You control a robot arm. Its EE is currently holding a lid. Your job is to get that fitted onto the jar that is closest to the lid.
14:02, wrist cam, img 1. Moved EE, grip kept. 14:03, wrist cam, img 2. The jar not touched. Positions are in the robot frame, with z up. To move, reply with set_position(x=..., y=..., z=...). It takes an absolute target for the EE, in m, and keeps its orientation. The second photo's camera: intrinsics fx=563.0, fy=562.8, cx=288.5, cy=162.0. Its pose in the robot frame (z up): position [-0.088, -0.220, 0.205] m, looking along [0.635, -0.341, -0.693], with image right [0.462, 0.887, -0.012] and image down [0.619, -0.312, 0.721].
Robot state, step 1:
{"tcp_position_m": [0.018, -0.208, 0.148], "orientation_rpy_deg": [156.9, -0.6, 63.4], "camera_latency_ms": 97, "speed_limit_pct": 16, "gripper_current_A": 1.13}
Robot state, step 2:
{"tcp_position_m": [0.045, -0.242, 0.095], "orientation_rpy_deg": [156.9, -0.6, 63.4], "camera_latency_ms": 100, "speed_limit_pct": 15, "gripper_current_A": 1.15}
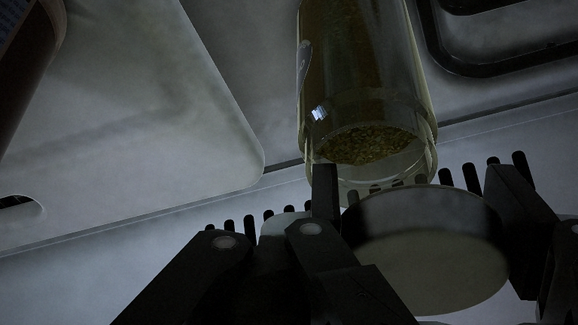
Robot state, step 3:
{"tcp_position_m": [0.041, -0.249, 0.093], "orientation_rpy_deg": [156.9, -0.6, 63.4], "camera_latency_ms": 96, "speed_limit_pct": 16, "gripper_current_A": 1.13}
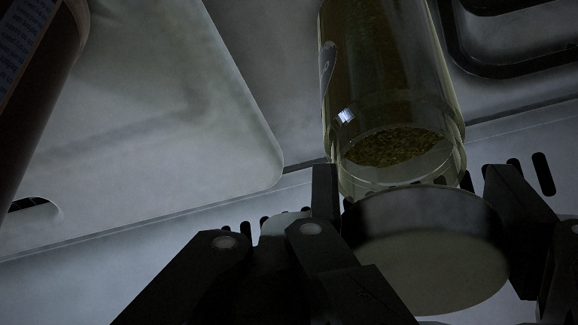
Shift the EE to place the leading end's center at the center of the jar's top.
set_position(x=0.039, y=-0.250, z=0.070)
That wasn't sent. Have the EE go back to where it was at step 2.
set_position(x=0.045, y=-0.242, z=0.095)
